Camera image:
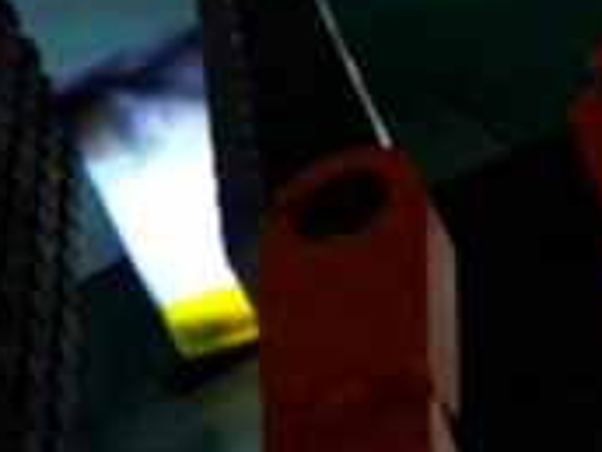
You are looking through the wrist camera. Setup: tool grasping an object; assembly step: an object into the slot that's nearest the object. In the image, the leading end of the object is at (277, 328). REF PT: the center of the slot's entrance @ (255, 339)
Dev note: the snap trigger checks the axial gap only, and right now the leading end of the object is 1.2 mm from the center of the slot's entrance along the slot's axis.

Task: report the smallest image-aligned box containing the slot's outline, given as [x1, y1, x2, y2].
[158, 282, 351, 397]

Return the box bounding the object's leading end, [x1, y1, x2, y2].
[181, 289, 373, 367]

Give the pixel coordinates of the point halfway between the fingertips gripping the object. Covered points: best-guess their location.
(135, 24)

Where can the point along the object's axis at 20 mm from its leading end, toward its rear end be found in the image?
(193, 160)

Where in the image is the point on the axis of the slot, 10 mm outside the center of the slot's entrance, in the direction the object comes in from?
(217, 259)

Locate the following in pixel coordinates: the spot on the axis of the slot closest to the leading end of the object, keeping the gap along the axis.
(251, 330)

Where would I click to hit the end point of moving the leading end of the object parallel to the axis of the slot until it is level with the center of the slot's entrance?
(281, 337)

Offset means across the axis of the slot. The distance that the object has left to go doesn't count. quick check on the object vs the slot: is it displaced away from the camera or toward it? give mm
toward the camera, 2 mm

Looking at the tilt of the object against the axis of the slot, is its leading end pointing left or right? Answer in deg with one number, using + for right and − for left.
1.2

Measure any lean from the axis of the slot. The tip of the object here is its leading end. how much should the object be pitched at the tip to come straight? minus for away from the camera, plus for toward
-3.7°

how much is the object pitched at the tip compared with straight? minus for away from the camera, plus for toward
+3.7°

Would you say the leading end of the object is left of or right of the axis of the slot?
right

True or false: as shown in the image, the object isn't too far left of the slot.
True

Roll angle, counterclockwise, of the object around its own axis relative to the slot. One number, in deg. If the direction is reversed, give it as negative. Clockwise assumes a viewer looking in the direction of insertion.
-29.8

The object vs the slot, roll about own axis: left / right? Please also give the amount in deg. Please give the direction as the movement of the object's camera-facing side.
29.8° left

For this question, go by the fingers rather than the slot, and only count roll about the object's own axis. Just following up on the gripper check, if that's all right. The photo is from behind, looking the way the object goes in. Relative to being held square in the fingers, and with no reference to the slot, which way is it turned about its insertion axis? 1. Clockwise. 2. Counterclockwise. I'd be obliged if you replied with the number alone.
1

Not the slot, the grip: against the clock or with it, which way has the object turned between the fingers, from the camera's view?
with
